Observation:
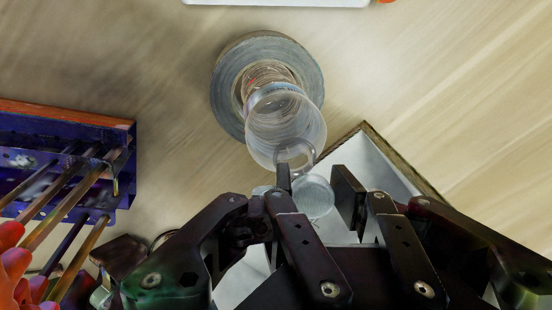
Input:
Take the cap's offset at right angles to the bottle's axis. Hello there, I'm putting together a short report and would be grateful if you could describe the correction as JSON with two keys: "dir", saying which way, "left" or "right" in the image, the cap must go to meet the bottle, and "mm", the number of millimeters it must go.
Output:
{"dir": "left", "mm": 1.6}
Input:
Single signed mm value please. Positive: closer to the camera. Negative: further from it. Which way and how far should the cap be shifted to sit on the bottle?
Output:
10.2
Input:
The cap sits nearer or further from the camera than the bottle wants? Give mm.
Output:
Further, 10.2 mm.
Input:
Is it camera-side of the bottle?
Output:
No.
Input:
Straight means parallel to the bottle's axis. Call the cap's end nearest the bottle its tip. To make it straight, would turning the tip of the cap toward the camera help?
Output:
Yes
